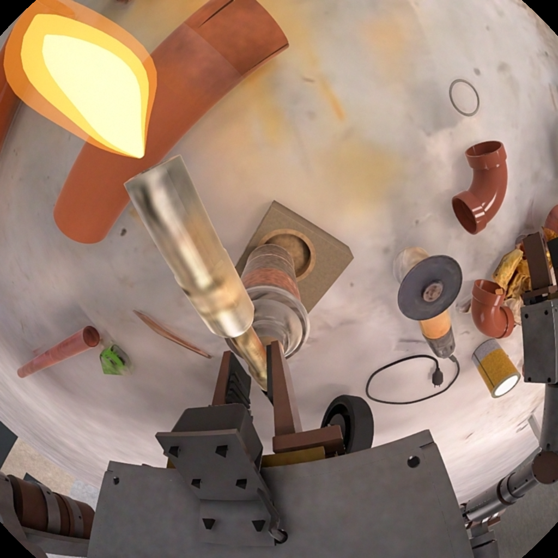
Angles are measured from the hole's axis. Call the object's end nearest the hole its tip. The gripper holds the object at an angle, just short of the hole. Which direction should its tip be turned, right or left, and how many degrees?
Right, 2 degrees
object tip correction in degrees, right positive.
2
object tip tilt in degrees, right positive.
-2
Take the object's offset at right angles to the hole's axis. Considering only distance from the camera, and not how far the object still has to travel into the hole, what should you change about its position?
Move it closer to the camera
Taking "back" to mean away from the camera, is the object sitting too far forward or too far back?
too far back
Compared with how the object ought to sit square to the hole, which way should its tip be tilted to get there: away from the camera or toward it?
Toward it
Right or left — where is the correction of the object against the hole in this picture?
Right
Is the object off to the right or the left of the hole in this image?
The left
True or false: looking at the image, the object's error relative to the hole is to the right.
False
